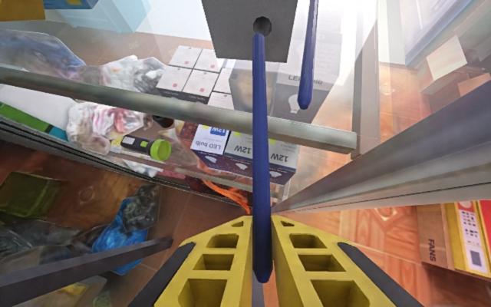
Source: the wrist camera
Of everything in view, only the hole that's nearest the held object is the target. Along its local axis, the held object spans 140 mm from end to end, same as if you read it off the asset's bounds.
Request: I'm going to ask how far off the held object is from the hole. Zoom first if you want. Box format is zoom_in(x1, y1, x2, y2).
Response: zoom_in(180, 0, 310, 130)
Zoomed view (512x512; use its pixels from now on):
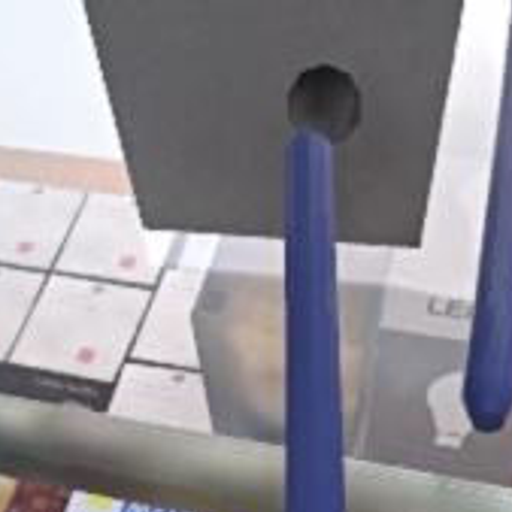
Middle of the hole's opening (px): [324, 107]
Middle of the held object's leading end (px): [308, 153]
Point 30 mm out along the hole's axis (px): [297, 226]
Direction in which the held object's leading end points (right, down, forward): [0.00, -0.99, 0.17]
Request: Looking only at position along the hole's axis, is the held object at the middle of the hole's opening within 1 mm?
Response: No
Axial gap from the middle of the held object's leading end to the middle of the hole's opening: 0.0200 m
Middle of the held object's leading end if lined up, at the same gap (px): [306, 184]
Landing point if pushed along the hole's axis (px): [326, 75]
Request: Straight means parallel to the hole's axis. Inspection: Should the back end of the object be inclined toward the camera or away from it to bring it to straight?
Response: The back end should be inclined 9° toward the camera.
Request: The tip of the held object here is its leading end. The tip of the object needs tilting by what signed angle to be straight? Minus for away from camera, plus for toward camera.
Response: -9°
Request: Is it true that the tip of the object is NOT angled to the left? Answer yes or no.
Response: no
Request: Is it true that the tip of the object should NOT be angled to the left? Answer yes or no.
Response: yes
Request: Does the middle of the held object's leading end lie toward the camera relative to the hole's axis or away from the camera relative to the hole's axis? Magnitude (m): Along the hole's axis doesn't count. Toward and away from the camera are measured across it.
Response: Toward, 0.0052 m
